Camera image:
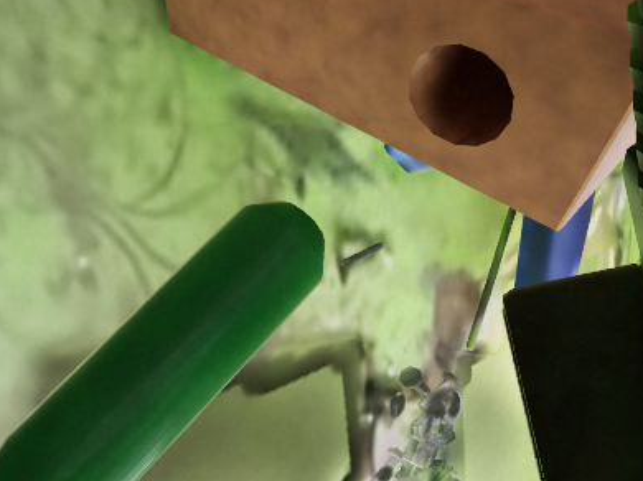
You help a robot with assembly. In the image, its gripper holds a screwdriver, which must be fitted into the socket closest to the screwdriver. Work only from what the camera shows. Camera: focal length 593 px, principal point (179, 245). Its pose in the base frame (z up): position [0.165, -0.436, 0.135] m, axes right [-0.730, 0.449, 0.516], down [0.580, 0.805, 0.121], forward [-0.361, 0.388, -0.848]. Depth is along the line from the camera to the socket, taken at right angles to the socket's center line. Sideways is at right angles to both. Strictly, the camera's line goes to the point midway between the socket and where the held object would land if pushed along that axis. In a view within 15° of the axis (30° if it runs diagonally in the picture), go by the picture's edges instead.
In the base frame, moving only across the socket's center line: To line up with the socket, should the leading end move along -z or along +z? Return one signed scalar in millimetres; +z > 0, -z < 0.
8
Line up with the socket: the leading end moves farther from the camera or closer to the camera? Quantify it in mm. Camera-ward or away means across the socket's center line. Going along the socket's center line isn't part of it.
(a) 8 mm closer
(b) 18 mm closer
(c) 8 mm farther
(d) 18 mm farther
a
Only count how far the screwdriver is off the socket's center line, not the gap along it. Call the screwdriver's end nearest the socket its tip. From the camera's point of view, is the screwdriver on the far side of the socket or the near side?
The far side
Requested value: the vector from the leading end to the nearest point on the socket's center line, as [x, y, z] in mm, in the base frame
[0.0, -3.3, 7.5]
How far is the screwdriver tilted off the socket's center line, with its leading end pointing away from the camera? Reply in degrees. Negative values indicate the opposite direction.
-5
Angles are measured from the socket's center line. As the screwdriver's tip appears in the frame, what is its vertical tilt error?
Tip tilted up
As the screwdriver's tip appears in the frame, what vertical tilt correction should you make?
Tip tilted down
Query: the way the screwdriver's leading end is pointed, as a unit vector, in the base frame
[-0.99, -0.10, 0.04]
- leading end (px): (299, 225)
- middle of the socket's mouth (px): (457, 97)
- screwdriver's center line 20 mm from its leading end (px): (212, 312)
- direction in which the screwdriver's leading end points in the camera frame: [0.70, -0.66, 0.28]
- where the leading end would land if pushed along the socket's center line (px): (423, 117)
